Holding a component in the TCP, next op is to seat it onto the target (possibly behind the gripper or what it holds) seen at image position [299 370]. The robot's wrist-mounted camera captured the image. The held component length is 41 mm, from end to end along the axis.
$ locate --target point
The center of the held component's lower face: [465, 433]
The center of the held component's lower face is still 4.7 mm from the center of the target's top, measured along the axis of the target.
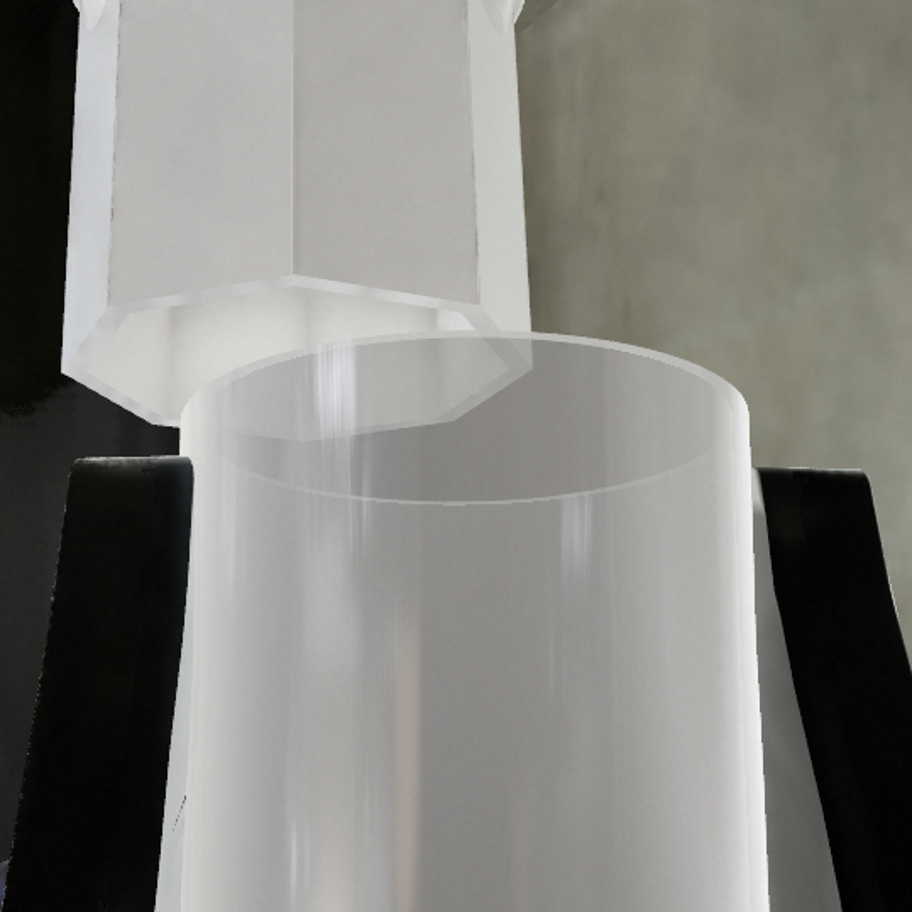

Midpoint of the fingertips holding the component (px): [464, 542]
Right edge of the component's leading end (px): [741, 433]
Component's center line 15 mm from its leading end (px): [468, 667]
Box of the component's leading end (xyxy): [181, 330, 748, 504]
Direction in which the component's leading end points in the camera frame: [-0.02, -0.95, 0.31]
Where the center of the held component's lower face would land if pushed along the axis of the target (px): [463, 365]
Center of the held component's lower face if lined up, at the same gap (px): [299, 438]
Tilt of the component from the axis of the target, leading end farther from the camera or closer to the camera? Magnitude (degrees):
0°
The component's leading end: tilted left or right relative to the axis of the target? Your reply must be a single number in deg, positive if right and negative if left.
1
